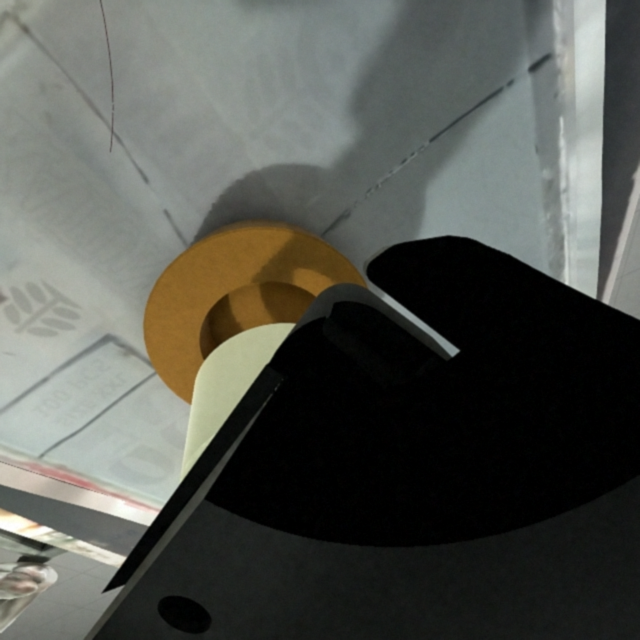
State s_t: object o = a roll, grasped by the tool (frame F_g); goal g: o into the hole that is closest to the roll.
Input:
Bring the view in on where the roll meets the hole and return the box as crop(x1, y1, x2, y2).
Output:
crop(160, 240, 400, 480)
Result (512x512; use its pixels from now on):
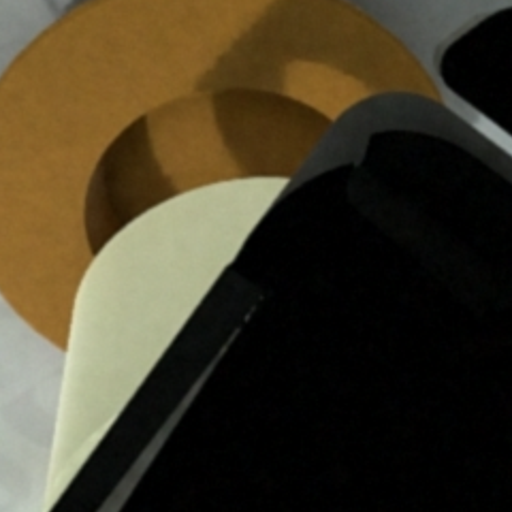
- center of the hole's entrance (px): [238, 223]
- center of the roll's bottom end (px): [248, 309]
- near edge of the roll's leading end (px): [241, 177]
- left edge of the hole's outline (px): [86, 236]
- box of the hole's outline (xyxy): [84, 88, 374, 330]
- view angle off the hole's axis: 33°
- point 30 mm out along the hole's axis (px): [242, 287]
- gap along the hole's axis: 26 mm
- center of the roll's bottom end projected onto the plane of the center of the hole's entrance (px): [244, 251]
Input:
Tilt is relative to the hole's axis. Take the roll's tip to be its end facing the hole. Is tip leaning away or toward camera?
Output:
toward
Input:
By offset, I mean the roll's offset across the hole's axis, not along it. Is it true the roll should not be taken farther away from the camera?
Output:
Yes
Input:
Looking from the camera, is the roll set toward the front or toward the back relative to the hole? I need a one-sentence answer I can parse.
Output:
It is set toward the back.
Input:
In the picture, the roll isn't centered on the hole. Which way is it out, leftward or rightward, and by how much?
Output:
Rightward, 1 mm
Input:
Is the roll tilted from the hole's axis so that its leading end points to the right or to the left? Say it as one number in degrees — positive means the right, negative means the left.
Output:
-6
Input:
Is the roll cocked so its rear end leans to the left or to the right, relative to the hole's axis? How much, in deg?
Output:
6° right
